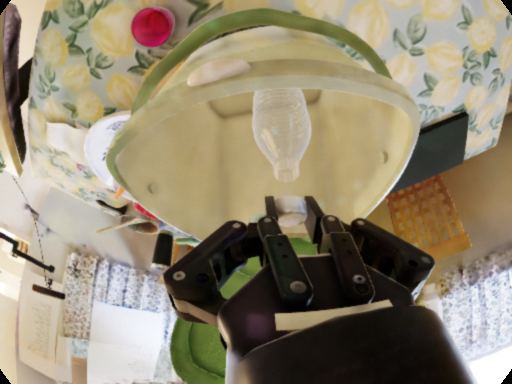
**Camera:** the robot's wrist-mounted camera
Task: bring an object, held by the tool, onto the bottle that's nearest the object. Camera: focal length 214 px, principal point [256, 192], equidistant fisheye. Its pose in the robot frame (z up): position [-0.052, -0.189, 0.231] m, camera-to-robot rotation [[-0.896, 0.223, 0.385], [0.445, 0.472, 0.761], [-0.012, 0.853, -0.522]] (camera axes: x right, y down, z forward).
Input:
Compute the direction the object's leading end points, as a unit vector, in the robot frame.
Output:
[0.03, 0.02, -1.00]
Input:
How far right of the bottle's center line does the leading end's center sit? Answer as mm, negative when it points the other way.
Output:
-0.3
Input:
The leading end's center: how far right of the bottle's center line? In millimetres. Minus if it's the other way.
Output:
-0.3
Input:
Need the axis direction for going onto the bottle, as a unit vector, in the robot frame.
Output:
[0.00, 0.00, -1.00]
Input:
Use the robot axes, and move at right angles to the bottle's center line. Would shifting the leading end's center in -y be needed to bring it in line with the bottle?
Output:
No
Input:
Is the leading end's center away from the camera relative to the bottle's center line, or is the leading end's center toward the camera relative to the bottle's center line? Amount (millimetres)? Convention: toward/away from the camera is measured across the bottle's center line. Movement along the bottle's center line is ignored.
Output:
Toward, 3.7 mm
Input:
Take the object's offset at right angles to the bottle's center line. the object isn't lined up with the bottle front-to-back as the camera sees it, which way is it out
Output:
forward, toward the camera
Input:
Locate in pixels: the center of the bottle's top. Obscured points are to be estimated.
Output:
[286, 174]
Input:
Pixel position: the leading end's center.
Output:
[288, 204]
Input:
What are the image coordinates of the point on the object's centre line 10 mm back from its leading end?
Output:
[289, 215]
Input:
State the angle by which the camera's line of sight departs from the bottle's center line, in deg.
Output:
54 deg
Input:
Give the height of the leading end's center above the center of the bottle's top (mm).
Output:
31.5 mm
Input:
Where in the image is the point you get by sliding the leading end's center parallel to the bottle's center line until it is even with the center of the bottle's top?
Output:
[286, 172]
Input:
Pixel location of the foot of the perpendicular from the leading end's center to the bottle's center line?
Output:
[289, 206]
